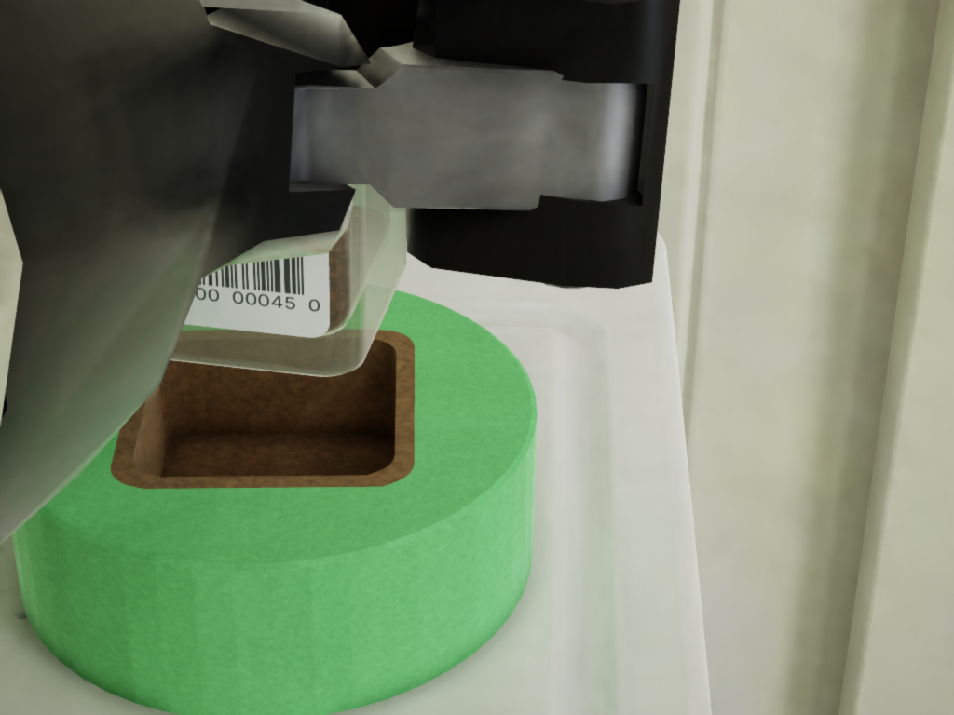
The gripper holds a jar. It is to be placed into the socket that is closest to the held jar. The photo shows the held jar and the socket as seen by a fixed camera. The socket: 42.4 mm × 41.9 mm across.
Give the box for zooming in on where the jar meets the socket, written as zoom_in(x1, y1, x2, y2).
zoom_in(20, 50, 560, 590)
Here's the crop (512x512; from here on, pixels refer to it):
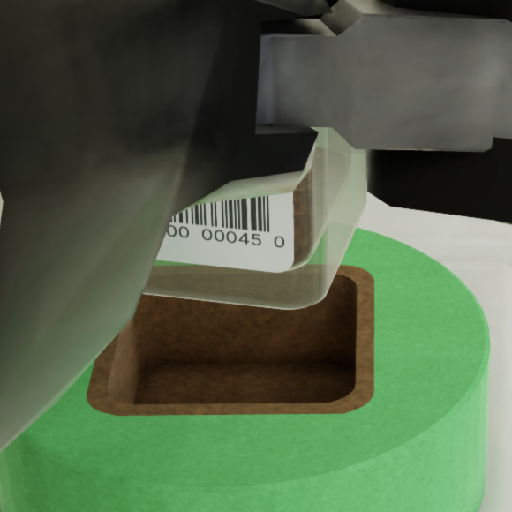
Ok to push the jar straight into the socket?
No. Twist the jar 11.3° counterclockwise, as seen from its top. Then guide it straight in.
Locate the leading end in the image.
[230, 247]
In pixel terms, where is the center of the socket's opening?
[237, 334]
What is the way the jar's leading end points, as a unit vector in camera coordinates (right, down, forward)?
[-0.02, 0.87, 0.50]
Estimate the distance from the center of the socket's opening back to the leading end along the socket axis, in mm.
17.7
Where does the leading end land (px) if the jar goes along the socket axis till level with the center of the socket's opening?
[235, 334]
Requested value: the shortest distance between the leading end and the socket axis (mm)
0.4
